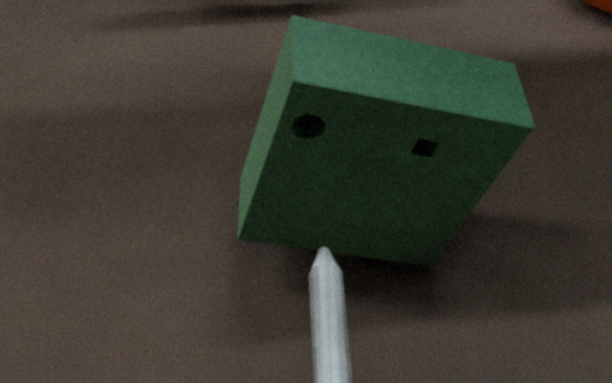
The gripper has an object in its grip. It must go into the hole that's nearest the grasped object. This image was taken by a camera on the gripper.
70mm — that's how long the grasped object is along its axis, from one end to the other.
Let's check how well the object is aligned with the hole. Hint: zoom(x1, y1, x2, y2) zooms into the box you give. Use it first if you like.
zoom(160, 43, 500, 383)
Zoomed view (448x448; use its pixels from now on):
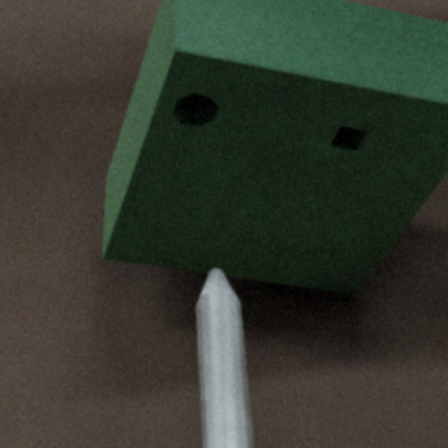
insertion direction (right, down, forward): [-0.02, -0.77, 0.64]

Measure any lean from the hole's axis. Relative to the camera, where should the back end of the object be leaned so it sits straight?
Away from the camera

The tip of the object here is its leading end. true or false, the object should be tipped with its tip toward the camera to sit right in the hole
true

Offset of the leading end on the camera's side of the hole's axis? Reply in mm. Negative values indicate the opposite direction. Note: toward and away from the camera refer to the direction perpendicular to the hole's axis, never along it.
0

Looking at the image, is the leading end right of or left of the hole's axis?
right
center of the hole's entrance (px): [195, 110]

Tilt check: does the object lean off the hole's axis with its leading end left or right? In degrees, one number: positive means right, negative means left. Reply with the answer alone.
-1
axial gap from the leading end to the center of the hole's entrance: 39 mm
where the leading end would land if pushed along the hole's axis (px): [207, 111]
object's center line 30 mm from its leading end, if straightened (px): [223, 434]
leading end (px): [215, 271]
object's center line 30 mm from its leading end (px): [227, 427]
